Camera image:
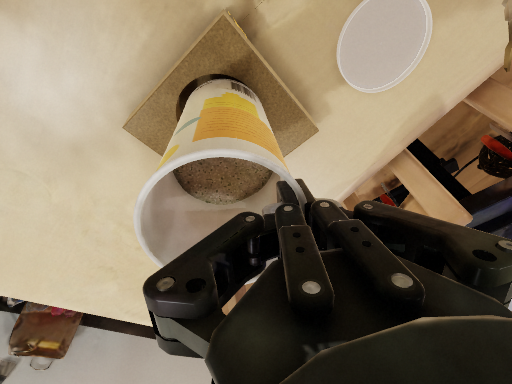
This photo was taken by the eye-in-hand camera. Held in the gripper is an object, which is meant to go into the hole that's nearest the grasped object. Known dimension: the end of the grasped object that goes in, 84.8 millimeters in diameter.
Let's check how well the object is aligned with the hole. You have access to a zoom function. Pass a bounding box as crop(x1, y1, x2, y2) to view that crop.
crop(40, 0, 330, 290)
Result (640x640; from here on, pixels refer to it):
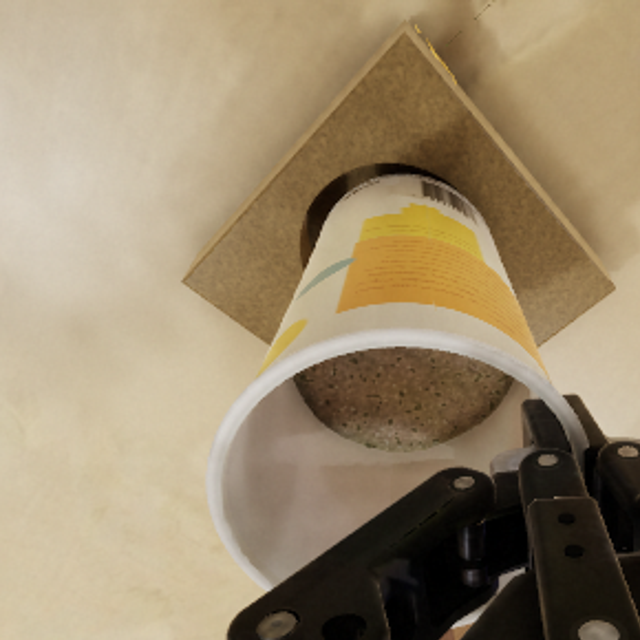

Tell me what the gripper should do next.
Swing the object's rear end 7.8 degrees to the far side, pivoting on its leading end. Move the object 6 mm left. Then guide it straight in.

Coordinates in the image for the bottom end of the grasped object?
(409, 268)

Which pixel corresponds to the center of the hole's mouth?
(396, 260)

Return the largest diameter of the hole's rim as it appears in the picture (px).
192

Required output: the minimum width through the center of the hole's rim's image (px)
174

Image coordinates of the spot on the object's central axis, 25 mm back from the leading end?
(409, 286)

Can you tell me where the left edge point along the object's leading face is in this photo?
(316, 264)

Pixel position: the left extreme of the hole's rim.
(299, 255)

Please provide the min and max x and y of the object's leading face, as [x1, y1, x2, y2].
[318, 173, 497, 349]

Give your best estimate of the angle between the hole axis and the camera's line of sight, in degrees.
25.2

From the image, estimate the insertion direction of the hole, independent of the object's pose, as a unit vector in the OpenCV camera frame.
[-0.09, -0.64, 0.76]

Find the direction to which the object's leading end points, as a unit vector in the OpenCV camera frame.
[-0.09, -0.53, 0.84]
